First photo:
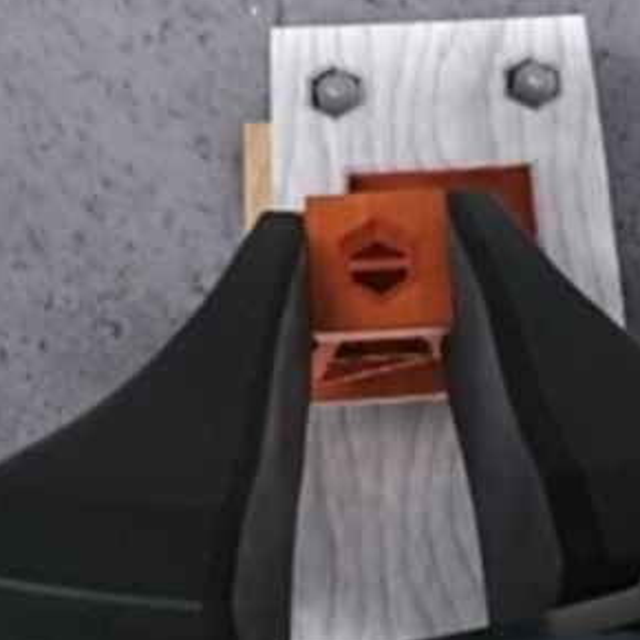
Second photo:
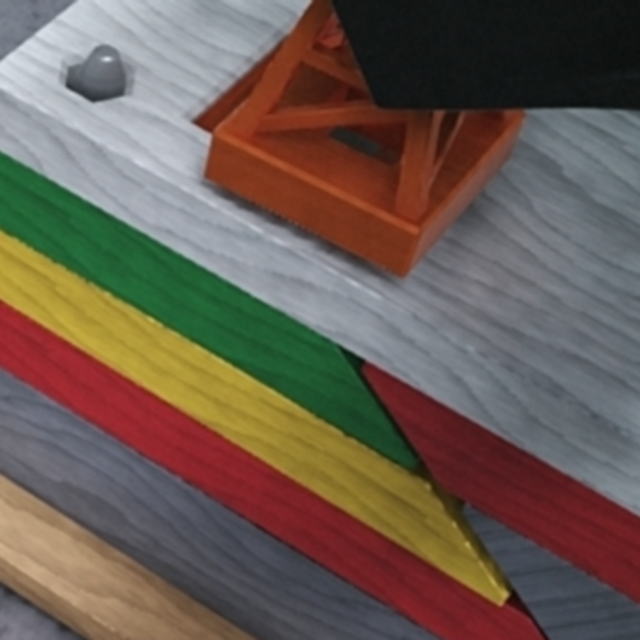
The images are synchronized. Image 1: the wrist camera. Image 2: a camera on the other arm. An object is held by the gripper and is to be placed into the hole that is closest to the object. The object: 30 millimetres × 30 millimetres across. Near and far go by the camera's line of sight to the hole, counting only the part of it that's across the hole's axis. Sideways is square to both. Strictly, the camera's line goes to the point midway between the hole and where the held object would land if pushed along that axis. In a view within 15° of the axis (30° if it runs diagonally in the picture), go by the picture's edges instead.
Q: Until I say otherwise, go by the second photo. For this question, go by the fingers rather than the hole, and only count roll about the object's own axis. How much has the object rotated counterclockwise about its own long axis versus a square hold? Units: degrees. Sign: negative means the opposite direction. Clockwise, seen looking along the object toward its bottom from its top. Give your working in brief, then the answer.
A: Across its bottom, its midline runs from [259, 123] to [457, 220]
Square in the fingers, that would run from [260, 122] to [456, 221]
So it's rolled about 1° counterclockwise
Answer: 1
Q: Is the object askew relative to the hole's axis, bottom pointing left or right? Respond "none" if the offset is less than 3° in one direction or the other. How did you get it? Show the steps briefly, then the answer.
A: Bottom at [356, 170]
10 mm back along its center line: [375, 108]
If it were straight, that would be at [377, 109]
The difference has a component of 2.5 px left
At about 7.95 px/mm, that's 2.5 / 7.95 = 0.3 mm
Its top leans asin(0.3 / 10) = 2° that way, so its bottom points right
Answer: none
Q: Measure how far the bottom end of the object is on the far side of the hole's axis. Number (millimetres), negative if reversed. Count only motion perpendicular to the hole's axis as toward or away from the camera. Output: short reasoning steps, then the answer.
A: Bottom at [356, 170], hole at [344, 112]
Gap along the axis ≈ 2.0 mm
Pushed straight in, it lands at [352, 182]
Its miss has a component of 65.4 px toward the camera
Scale that way ≈ 4.77 px/mm
Offset = 65.4 / 4.77 = 13.7 mm
Answer: -13.7
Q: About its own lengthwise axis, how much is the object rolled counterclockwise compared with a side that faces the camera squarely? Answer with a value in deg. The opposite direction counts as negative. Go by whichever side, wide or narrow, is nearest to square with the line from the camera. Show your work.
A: Across its bottom, its midline runs from [259, 123] to [457, 220]
Square to the camera, that would run from [245, 143] to [468, 198]
So it's rolled about 18° clockwise
Answer: -18
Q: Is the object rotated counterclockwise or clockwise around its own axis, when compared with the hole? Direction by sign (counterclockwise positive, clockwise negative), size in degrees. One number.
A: 1
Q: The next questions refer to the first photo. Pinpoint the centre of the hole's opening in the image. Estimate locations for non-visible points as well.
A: [447, 257]
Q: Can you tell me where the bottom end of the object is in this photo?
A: [377, 309]
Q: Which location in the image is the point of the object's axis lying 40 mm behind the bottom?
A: [378, 261]
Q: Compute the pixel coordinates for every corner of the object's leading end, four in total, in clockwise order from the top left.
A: [278, 222], [463, 212], [480, 394], [285, 406]
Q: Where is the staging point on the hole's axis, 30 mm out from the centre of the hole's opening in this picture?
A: [464, 220]
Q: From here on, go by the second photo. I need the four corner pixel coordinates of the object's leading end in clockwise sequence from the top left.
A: [200, 180], [314, 69], [509, 161], [402, 283]
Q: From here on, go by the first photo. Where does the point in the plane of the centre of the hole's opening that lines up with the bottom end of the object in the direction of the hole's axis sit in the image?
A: [377, 310]
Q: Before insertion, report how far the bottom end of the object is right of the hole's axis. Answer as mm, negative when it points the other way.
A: -11.3
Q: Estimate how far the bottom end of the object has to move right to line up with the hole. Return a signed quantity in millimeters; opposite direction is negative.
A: 11.3
